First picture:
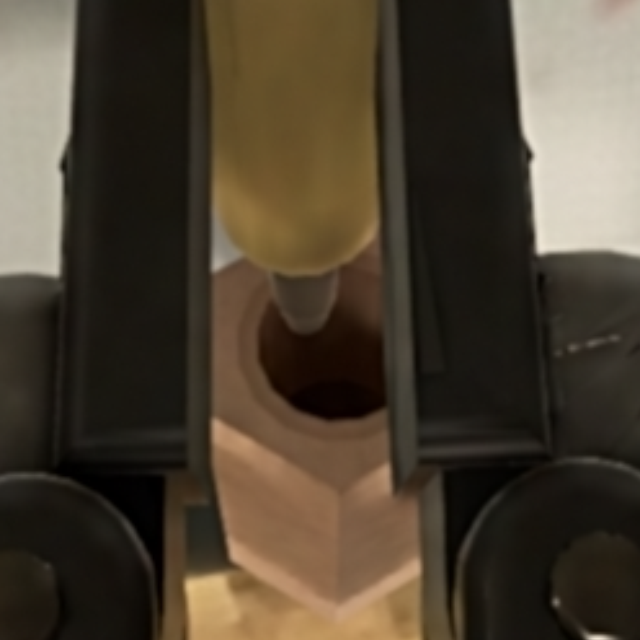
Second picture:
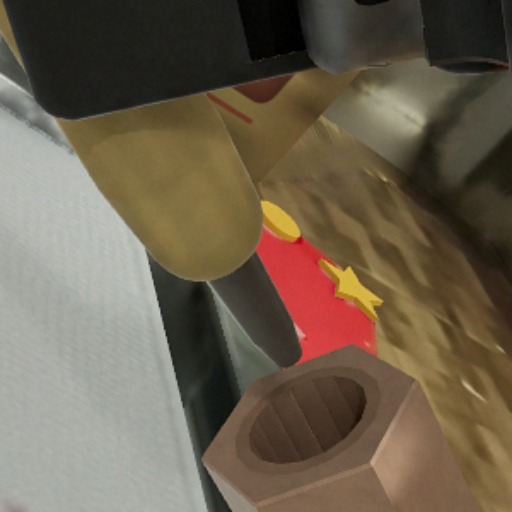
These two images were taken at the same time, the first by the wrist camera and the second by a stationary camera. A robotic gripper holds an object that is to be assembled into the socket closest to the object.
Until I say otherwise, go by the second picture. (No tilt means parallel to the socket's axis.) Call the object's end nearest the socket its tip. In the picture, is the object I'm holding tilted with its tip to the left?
No
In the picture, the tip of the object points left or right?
right
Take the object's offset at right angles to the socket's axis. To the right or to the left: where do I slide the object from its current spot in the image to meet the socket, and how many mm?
To the left, 1.7 mm
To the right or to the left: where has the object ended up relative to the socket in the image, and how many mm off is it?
To the right, 1.7 mm
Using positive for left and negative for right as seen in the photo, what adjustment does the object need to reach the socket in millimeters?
+1.7 mm
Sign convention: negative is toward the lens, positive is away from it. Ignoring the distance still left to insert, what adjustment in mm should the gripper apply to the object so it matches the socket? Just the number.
3.7
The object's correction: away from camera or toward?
Away from the camera.
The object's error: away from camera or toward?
Toward the camera.
